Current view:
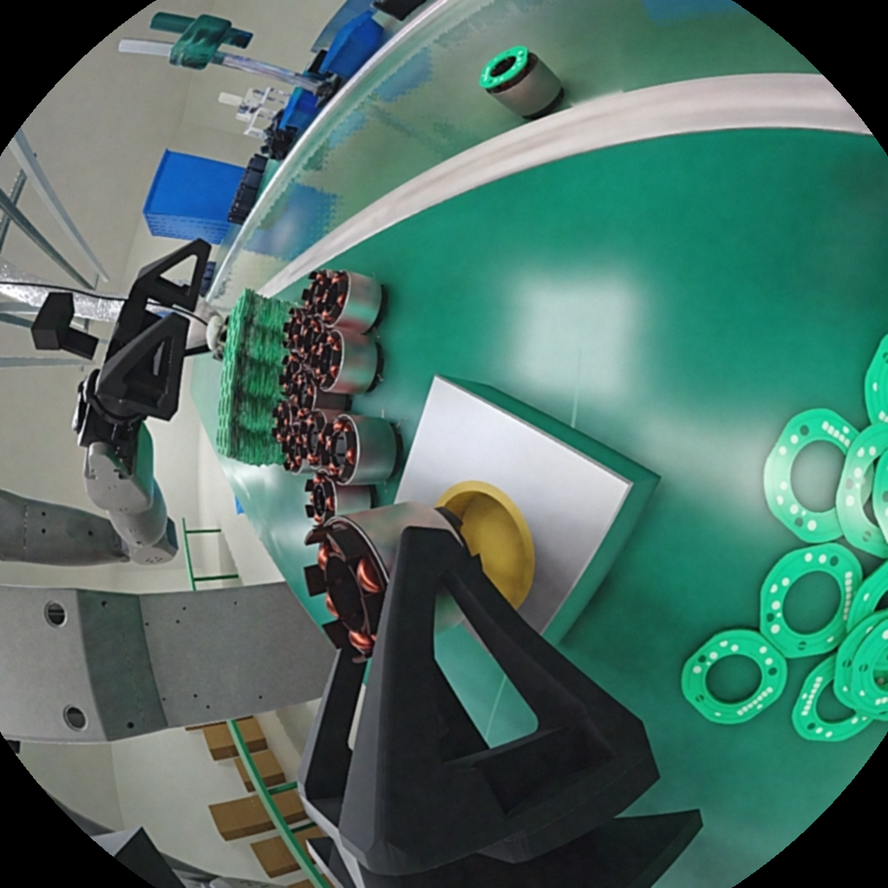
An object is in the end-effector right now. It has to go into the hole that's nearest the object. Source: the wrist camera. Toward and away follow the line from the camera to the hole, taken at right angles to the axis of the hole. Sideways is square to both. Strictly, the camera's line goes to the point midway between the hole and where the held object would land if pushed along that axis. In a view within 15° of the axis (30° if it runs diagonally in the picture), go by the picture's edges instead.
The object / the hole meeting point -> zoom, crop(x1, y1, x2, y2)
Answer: crop(240, 370, 600, 730)
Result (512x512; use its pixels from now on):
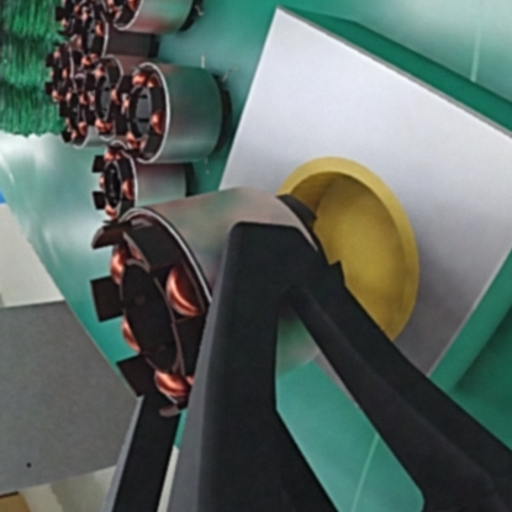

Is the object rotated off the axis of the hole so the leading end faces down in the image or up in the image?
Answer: up

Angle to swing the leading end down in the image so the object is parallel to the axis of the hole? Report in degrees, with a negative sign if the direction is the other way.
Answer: 6

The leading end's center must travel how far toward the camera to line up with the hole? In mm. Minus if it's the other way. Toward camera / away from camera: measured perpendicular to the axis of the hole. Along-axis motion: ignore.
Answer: -3

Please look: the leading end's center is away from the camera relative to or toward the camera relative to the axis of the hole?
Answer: toward
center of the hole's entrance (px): (332, 258)
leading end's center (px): (282, 271)
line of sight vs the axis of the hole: 45°
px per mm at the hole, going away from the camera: 2.6
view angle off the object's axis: 52°
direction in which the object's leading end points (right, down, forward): [0.73, -0.07, 0.68]
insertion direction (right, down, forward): [0.74, 0.03, 0.67]
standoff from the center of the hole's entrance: 21 mm
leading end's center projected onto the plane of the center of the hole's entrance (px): (340, 256)
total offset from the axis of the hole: 3 mm
